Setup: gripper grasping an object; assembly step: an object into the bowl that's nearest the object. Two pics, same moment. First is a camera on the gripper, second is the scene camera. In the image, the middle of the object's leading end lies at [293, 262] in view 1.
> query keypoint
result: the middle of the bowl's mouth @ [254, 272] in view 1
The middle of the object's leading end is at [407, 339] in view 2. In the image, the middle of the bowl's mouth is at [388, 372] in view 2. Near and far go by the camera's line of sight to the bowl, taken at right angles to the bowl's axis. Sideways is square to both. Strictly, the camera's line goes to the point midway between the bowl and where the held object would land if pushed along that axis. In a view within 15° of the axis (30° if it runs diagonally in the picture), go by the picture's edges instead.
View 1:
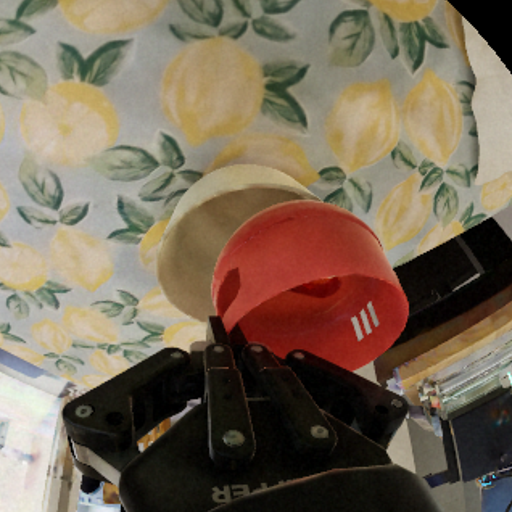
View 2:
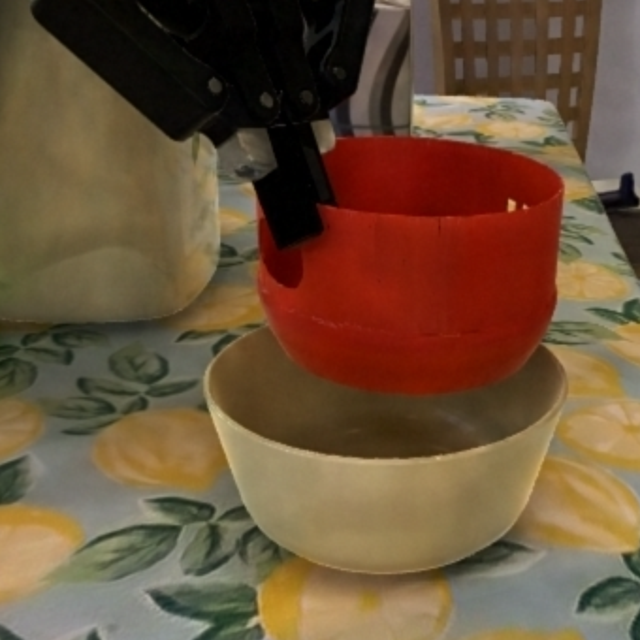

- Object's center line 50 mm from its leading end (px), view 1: [311, 319]
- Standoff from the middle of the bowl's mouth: 2.0 mm
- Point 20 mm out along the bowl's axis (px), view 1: [259, 292]

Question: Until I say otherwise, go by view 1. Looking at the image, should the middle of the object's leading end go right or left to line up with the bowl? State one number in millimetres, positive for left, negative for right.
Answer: 29.4

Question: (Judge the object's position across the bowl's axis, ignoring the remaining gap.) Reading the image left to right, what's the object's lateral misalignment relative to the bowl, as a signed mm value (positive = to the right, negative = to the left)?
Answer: +29.4 mm
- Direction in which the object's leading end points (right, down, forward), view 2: [-0.05, 0.82, 0.57]
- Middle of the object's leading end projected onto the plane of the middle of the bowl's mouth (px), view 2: [407, 344]

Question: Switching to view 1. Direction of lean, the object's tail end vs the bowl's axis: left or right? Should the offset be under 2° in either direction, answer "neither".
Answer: neither
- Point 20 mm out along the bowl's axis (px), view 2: [387, 325]
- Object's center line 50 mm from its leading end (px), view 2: [410, 222]
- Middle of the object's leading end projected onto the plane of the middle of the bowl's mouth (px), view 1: [292, 260]
